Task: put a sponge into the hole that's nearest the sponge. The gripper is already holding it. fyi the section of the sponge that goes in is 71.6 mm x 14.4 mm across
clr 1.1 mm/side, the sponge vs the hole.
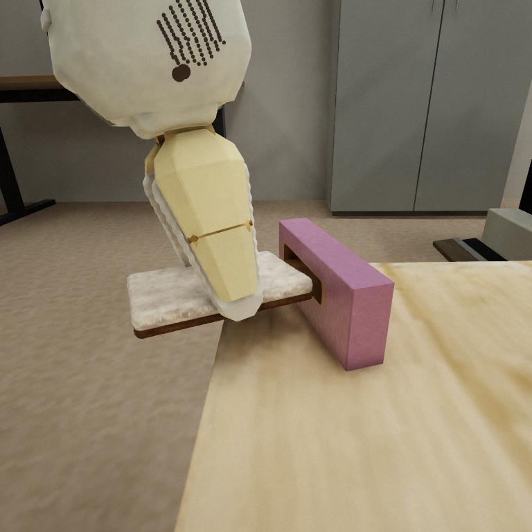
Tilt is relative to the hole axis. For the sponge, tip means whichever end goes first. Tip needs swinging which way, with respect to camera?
Toward the camera.

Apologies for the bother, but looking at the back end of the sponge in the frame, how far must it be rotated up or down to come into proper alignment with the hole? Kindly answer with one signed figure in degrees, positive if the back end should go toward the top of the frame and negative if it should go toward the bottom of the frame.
+3°

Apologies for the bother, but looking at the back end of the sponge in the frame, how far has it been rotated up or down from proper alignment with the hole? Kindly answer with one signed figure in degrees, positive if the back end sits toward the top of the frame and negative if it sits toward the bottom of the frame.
-3°

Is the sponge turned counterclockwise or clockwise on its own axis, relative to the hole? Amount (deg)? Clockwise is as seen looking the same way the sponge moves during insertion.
6° counterclockwise

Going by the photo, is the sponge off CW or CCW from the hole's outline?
It's off 6° CCW.

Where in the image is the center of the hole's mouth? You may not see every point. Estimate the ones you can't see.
(300, 270)

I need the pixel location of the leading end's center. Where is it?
(289, 271)

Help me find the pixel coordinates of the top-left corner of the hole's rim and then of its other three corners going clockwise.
(283, 241), (322, 282), (321, 306), (283, 261)

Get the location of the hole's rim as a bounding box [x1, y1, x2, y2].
[283, 241, 322, 306]

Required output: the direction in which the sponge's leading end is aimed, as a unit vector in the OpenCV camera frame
[0.92, -0.17, 0.35]

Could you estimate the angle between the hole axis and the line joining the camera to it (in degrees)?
71

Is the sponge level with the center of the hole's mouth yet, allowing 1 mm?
No

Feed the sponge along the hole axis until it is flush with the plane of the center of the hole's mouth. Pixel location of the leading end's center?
(300, 270)
